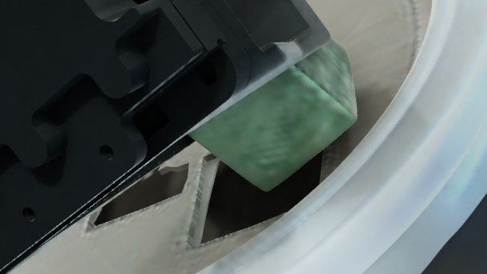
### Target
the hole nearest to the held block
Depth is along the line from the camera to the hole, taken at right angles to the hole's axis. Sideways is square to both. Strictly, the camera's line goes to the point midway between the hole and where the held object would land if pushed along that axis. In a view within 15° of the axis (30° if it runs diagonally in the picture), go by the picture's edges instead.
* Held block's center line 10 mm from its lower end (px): [279, 98]
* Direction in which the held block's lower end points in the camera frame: [0.71, 0.56, 0.44]
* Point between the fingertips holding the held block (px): [261, 57]
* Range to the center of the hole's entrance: 26.6 cm
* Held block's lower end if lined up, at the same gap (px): [248, 165]
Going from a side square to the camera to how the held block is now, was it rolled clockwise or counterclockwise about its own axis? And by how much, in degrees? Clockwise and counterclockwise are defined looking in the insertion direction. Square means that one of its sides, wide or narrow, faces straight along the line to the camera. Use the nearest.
24° clockwise
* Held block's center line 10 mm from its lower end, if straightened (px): [287, 93]
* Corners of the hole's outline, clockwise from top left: [203, 156], [327, 103], [320, 199], [185, 252]
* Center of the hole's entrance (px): [257, 176]
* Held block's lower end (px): [309, 122]
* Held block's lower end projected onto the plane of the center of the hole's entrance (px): [318, 134]
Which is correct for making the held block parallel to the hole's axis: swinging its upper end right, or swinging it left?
Right
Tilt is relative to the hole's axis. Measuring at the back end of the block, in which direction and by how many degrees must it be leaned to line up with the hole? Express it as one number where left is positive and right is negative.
-13°
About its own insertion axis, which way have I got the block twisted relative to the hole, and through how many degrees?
Counterclockwise, through 7 degrees.
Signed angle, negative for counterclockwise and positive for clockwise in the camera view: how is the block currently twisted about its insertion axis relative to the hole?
-7°
